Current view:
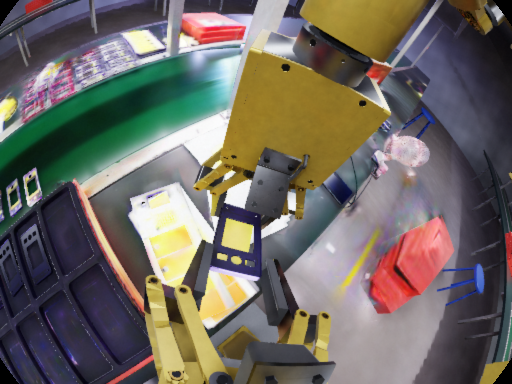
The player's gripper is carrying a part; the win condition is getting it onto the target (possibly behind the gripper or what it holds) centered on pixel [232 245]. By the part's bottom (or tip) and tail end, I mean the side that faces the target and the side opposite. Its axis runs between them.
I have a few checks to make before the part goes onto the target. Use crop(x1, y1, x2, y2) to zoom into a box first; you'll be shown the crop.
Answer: crop(180, 150, 330, 300)
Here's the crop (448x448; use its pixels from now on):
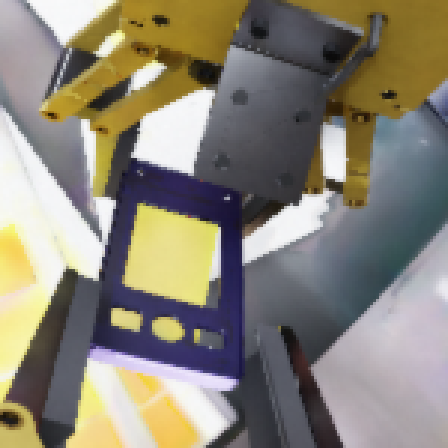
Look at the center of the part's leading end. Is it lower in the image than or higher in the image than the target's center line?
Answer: lower
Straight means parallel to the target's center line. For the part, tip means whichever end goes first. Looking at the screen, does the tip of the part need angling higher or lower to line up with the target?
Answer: Higher
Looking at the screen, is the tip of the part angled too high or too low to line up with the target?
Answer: Too low
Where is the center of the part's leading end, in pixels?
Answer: (172, 265)
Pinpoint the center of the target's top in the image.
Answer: (157, 283)
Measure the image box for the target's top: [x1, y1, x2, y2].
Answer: [85, 188, 222, 383]
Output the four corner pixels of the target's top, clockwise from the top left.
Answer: (127, 188), (222, 213), (191, 383), (85, 359)
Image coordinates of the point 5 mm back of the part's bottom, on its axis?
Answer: (175, 256)
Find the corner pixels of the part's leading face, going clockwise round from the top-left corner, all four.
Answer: (124, 165), (238, 199), (238, 395), (78, 357)
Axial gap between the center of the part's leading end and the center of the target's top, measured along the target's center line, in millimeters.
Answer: Hard to tell at this size: probably 26 to 54 mm. A closer look would help.
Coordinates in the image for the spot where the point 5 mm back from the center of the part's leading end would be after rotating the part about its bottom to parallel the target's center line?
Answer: (174, 262)
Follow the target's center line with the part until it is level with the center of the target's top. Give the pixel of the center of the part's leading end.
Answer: (154, 289)
